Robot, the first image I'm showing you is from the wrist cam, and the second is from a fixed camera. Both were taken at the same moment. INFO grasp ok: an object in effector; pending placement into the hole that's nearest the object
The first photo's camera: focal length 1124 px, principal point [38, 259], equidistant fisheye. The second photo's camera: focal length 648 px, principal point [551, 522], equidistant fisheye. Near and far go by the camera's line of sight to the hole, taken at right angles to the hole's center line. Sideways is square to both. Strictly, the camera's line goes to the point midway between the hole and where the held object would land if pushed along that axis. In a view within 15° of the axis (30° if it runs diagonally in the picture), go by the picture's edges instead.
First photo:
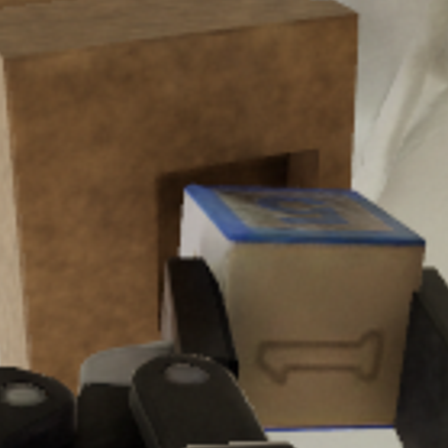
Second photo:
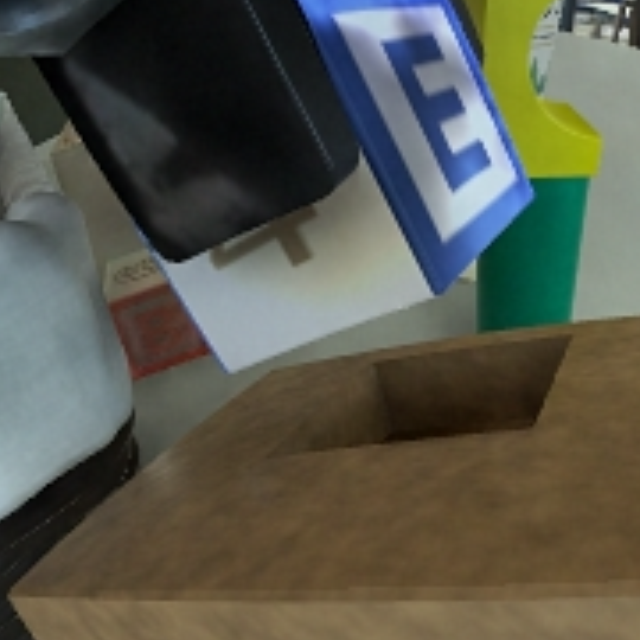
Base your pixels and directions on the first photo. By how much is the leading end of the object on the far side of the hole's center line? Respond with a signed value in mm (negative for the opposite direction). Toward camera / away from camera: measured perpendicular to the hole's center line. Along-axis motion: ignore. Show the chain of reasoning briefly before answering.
The first photo: leading end at [263, 273], hole at [238, 241]
The second photo: leading end at [385, 277], hole at [432, 387]
Let g be the gap along the axis, d the offset away from the first photo's camera, and s the offset to the right in the first photo
s ≈ -0.6 mm
In the first photo it looks 6.7 mm out along the axis: 0.59 g + 0.81 d = 6.7
In the second photo it looks 13.7 mm out along the axis: 0.95 g + 0.08 d + 0.29 s = 13.7
Solving: g = 14.8 mm, d = -2.5 mm
=> -2.5
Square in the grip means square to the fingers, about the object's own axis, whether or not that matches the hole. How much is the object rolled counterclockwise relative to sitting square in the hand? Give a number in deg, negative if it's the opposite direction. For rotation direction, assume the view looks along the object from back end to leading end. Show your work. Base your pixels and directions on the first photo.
Across its leading end, its midline runs from [254, 357] to [272, 185]
Square in the fingers, that would run from [255, 356] to [271, 185]
So it's rolled about 1° clockwise
=> -1
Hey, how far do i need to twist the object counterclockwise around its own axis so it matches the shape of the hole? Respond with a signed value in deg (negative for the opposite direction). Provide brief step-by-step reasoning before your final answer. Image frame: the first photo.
Across its leading end, its midline runs from [254, 357] to [272, 185]
Matched to the hole, that would run from [266, 356] to [260, 186]
So it's rolled about 8° clockwise
=> 8
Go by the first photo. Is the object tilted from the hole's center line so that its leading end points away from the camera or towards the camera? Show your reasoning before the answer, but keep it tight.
Leading end at [263, 273]
20 mm back along its center line: [299, 314]
If it were straight, that would be at [317, 332]
The difference has a component of 23.3 px towards the camera
At about 4.9 px/mm, that's 23.3 / 4.9 = 4.8 mm
Its back end leans asin(4.8 / 20) = 14° that way, so its leading end points away from the camera
=> away
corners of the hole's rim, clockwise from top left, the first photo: [155, 174], [319, 147], [311, 300], [158, 333]
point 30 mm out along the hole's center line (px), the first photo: [315, 323]
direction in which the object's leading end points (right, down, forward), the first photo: [-0.09, -0.30, 0.95]
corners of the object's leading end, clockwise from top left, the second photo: [225, 378], [350, 266], [537, 197], [445, 296]
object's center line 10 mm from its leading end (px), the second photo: [345, 201]
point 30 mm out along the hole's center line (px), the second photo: [375, 145]
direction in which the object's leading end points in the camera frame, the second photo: [0.36, 0.72, 0.60]
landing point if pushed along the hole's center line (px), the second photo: [415, 394]
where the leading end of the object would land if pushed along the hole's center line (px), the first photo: [228, 235]
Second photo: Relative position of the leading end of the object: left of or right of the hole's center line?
left
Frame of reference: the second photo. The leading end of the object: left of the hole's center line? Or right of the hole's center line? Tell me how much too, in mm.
2.2 mm left
